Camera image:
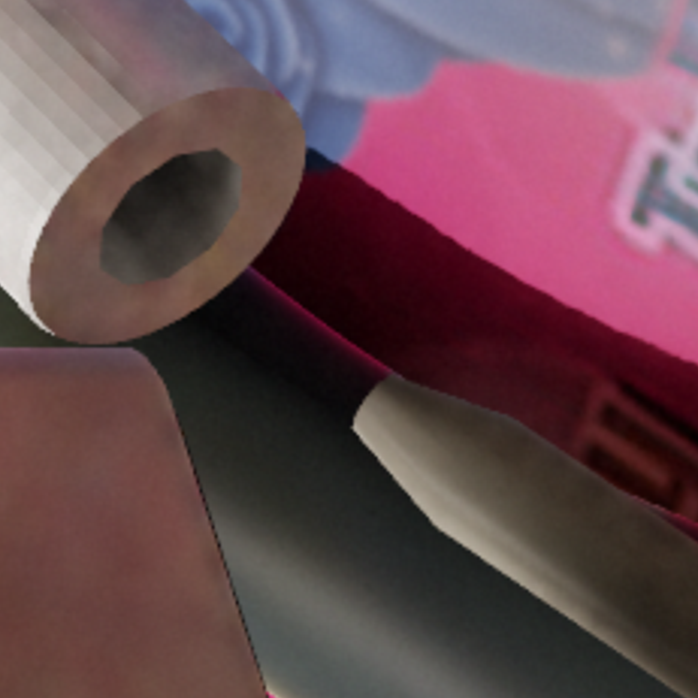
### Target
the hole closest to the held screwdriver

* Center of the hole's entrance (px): (172,217)
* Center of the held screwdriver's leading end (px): (374,402)
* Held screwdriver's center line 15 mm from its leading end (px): (630,578)
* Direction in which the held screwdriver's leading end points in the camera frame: [-0.83, -0.53, 0.15]
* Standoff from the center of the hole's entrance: 1.80 cm
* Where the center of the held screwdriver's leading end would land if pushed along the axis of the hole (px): (151,178)

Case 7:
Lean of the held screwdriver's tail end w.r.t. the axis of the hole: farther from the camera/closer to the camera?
Farther

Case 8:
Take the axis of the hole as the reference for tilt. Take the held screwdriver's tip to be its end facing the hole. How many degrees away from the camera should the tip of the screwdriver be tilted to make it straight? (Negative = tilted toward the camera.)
12°

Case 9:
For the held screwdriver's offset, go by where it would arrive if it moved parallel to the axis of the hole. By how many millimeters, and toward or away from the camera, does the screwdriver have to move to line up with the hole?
3.7 mm away from the camera.
